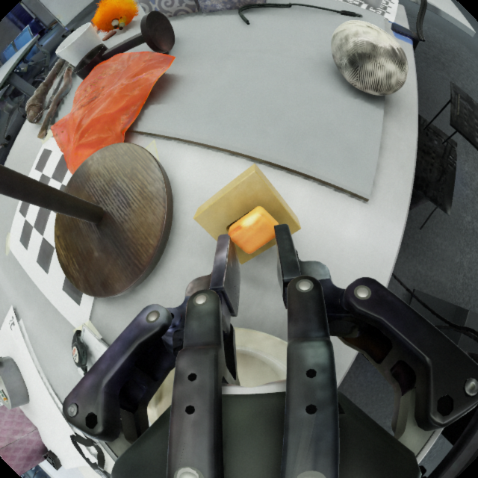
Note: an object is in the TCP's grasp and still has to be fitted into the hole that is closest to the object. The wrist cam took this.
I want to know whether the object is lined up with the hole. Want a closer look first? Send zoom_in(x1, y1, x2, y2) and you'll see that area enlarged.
zoom_in(200, 160, 320, 280)
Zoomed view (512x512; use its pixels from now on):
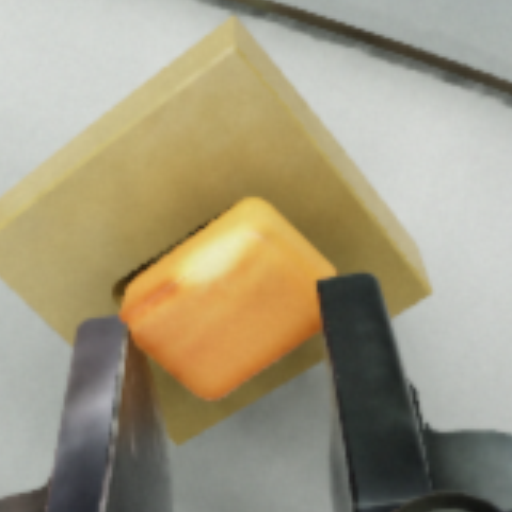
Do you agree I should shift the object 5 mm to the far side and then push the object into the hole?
No. Tilt the object's rear end 3 deg left and 9 deg to the far side, pivoting on its leading end. Then make that move, and push it straight in.
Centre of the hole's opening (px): [227, 289]
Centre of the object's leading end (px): [229, 277]
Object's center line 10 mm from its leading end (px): [233, 310]
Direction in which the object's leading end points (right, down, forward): [0.01, -0.43, 0.90]
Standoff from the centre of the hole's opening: 5 mm
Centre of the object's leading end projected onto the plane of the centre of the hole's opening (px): [229, 258]
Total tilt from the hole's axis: 9 deg
